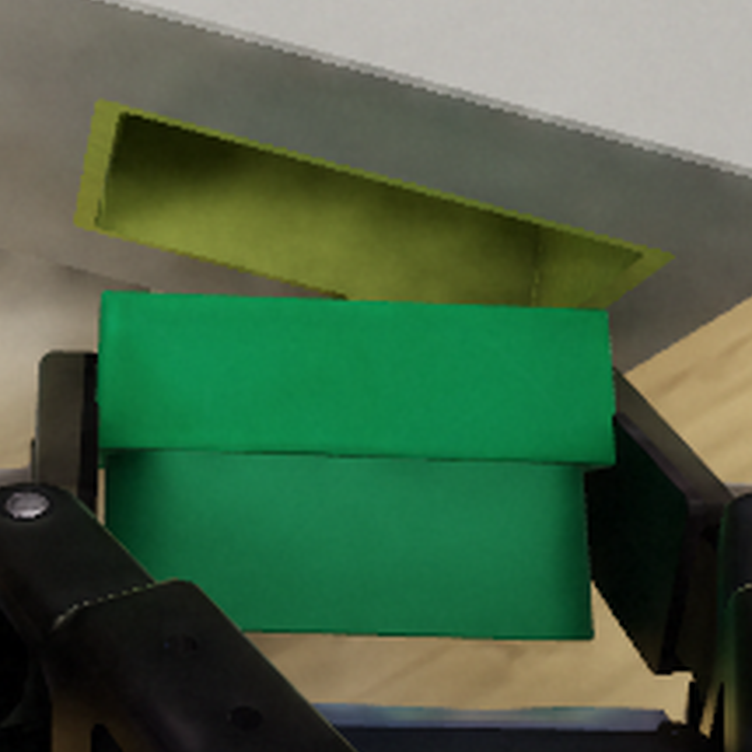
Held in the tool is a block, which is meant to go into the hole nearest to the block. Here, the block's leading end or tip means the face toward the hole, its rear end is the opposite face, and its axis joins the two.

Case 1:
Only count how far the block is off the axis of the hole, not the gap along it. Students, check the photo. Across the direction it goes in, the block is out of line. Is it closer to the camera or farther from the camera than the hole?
Farther
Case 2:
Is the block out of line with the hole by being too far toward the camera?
No
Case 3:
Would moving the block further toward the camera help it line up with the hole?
Yes
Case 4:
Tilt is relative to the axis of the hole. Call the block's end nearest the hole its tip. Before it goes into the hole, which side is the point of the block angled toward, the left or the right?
It's angled toward the left.
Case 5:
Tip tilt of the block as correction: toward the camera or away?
As correction, the tip should be tilted 10° away from the camera.
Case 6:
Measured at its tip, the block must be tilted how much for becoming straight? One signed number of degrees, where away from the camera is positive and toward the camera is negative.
+10°
